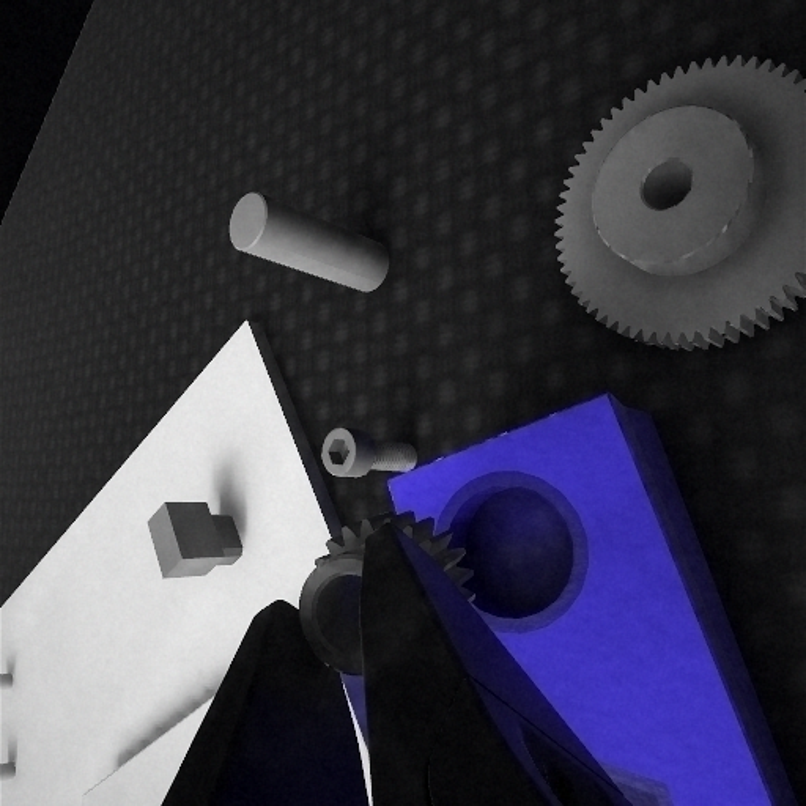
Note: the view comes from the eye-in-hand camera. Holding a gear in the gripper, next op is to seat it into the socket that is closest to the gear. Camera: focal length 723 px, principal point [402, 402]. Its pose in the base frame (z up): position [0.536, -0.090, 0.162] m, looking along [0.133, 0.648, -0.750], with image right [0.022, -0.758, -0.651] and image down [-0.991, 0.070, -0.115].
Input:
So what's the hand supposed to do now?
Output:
Tilt the gear's back end 7° toward the top of the picture and 2° away from the viewer, pivoting on its leading end. Move the gear 1.5 mm toward the top of the picture and 8.1 mm toward the viewer. Then guide it straight in.
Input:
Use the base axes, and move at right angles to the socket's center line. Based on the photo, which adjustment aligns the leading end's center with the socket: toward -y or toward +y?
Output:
-y
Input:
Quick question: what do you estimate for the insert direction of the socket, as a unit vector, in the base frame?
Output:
[0.00, 0.29, -0.96]
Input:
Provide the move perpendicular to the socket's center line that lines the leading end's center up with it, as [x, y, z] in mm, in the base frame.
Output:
[3.5, -7.1, -2.2]
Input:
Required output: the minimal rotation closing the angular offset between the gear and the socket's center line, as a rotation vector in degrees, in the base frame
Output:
[-4, 6, 2]
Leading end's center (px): [404, 582]
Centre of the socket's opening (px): [507, 550]
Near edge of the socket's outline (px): [571, 536]
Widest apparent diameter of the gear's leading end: 148 px
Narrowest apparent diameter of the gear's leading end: 133 px
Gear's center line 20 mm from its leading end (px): [352, 614]
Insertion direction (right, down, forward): [0.40, 0.13, 0.91]
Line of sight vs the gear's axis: 23°
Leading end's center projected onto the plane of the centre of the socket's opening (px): [470, 567]
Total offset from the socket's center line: 8.3 mm
